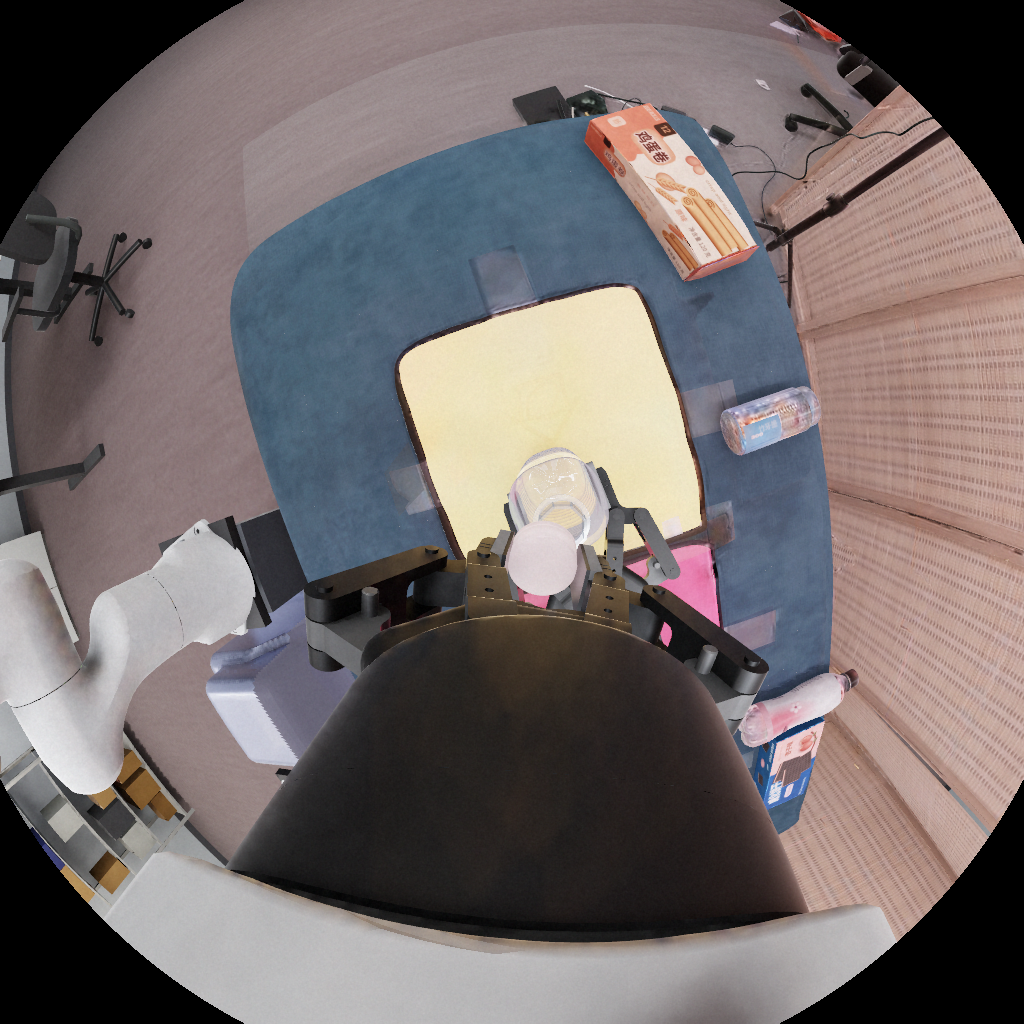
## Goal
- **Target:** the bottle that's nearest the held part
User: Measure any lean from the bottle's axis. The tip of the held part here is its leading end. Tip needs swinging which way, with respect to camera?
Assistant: Away from the camera.

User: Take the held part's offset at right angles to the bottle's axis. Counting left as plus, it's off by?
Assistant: 10 mm

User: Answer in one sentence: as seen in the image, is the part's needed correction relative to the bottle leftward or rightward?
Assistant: Its needed correction is rightward.

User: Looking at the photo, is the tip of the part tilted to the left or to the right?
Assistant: To the right.

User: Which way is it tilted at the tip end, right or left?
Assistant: right

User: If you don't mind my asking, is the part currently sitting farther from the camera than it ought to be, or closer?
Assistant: farther

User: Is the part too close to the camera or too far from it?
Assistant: Too far

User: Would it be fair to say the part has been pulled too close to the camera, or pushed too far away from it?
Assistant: pushed
